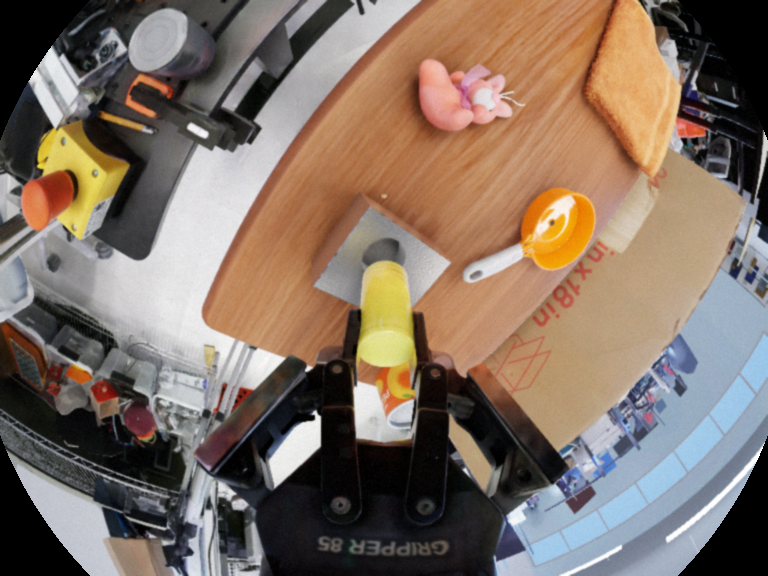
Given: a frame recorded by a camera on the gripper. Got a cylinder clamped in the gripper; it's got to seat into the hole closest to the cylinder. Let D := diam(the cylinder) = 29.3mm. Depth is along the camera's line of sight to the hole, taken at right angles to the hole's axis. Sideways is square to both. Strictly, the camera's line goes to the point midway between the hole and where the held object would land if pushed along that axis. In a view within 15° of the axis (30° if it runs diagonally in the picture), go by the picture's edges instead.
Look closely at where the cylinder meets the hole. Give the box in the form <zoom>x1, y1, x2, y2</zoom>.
<zoom>280, 180, 480, 380</zoom>
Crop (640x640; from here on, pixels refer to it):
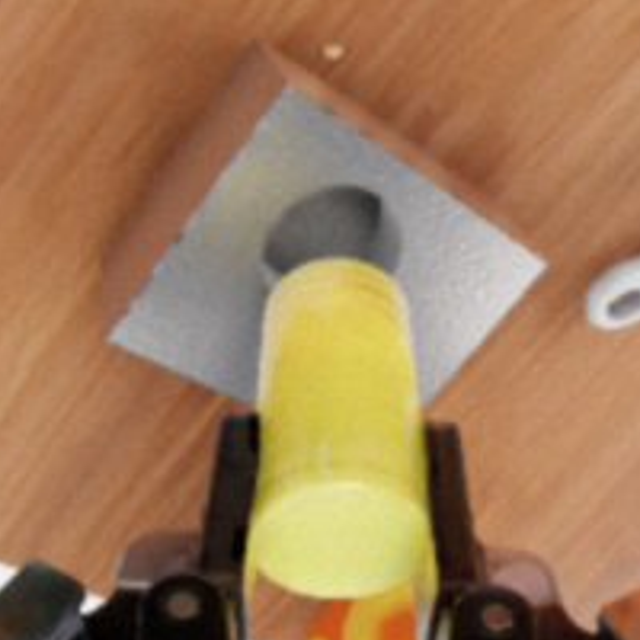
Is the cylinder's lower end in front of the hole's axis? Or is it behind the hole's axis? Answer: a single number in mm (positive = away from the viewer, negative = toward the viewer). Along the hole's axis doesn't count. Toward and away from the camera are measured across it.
3.5
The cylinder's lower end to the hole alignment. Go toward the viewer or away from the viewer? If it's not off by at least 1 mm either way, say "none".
Toward
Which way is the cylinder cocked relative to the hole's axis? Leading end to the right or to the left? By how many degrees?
15° right
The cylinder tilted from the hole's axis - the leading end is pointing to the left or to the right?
Right
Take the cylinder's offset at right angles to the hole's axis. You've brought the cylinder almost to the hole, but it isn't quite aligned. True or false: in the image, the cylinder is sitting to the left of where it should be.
True
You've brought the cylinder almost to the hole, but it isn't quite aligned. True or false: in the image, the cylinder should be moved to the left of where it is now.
False
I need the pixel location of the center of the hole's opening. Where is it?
(333, 252)
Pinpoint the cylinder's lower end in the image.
(336, 316)
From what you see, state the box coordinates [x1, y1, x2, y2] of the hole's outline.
[262, 185, 402, 313]
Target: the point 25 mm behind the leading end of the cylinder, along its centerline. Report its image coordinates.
(337, 397)
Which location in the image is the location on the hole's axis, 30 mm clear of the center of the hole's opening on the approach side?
(374, 326)
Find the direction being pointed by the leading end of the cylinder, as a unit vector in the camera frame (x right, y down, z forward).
[0.00, -0.62, 0.78]
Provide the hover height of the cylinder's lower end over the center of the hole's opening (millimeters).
16.8
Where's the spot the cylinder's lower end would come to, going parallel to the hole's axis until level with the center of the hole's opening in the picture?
(316, 276)
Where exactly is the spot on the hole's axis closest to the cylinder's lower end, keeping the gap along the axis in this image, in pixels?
(355, 291)
